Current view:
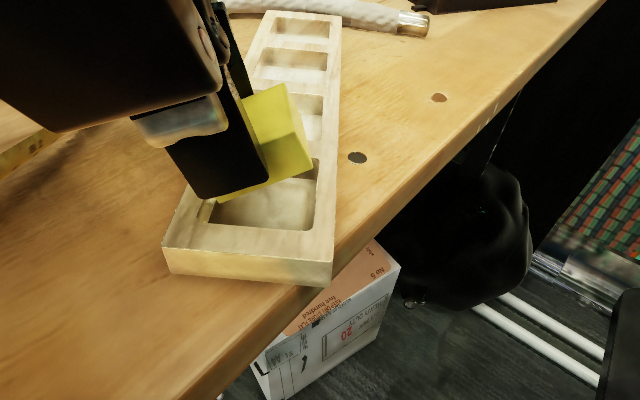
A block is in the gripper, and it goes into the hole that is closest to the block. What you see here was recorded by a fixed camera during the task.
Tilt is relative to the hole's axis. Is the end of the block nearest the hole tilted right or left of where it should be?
right
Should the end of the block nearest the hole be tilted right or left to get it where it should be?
left
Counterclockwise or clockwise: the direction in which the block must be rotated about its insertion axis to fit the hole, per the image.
clockwise
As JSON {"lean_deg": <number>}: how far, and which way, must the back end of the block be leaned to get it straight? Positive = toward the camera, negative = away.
{"lean_deg": -1.7}
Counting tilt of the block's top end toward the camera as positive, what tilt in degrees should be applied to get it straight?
-1.7°
